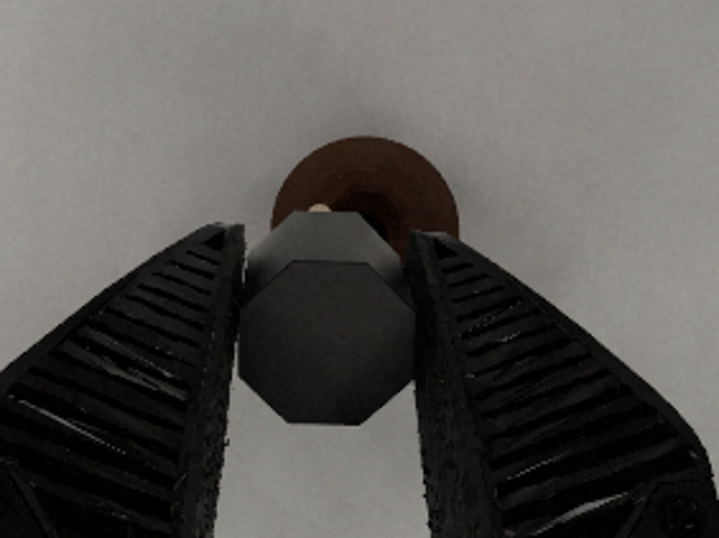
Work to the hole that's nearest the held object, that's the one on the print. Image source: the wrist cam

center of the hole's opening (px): [369, 223]
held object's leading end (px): [319, 213]
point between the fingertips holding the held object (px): [326, 249]
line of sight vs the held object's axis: 14 degrees
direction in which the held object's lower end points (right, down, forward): [-0.04, -0.14, 0.99]
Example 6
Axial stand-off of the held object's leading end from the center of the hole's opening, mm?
Unclear from nearly end-on: probably 0 to 14 mm. A side view would settle it.
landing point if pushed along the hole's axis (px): [319, 218]
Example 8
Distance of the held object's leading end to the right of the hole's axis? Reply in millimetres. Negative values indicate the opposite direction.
-9.8
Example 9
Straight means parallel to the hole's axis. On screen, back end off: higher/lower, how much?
Lower, 19°
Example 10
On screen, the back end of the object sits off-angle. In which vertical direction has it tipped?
Down
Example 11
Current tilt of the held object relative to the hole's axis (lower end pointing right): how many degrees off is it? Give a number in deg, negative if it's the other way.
-1
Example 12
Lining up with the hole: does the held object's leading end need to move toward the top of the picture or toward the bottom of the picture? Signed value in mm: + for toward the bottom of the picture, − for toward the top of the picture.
1.1
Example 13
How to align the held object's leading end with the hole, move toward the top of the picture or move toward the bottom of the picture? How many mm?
down, 1.1 mm
